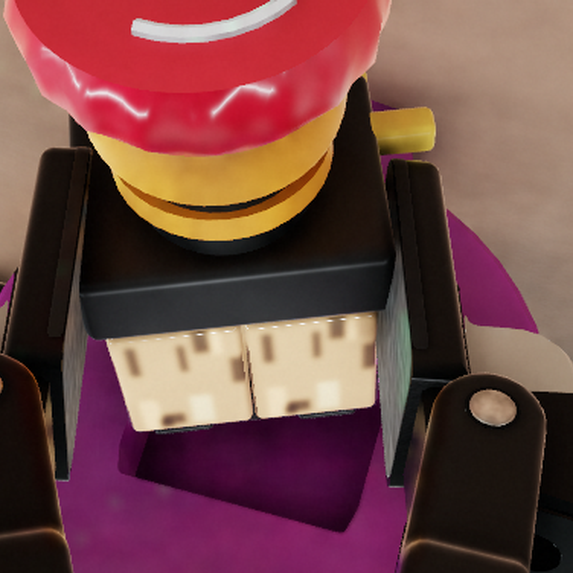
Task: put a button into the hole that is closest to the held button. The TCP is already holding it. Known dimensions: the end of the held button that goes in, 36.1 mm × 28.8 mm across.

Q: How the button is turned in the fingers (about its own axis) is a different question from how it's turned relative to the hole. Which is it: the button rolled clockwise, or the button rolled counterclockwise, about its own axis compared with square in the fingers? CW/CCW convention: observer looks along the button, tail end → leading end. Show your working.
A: Across its leading end, its midline runs from (133, 371) to (366, 346)
Square in the fingers, that would run from (133, 360) to (367, 356)
So it's rolled about 6° counterclockwise
So: counterclockwise

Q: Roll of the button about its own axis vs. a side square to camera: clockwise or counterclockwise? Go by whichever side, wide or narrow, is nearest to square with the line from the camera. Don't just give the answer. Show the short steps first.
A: Across its leading end, its midline runs from (133, 371) to (366, 346)
Square to the camera, that would run from (133, 374) to (365, 343)
So it's rolled about 2° clockwise
So: clockwise

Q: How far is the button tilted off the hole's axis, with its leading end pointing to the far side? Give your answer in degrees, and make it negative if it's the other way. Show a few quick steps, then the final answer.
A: If it were straight, the button would be seen about 20° from end-on
It's seen about 30° from end-on
Its tail end leans 30 - 20 = 10° to the far side, so its leading end points to the near side
So: -10

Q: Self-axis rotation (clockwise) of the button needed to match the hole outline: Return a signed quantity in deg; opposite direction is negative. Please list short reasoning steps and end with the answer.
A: Across its leading end, its midline runs from (133, 371) to (366, 346)
Matched to the hole, that would run from (140, 333) to (363, 385)
So it's rolled about 22° counterclockwise
So: 22

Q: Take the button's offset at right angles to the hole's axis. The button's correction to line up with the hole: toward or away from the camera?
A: Toward

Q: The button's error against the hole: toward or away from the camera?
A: Away

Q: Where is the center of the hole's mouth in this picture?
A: (257, 409)

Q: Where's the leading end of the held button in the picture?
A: (250, 358)

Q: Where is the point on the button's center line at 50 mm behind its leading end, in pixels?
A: (222, 151)

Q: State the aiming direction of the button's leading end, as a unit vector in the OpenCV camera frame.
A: [0.02, 0.52, 0.86]

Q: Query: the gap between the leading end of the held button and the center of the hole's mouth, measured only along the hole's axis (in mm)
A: 4.1 mm

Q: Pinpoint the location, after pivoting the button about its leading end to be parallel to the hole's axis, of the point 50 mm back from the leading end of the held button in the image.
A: (228, 215)

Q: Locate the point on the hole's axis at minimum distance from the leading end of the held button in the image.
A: (256, 401)

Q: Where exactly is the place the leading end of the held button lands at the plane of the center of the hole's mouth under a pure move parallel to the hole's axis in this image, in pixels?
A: (251, 367)
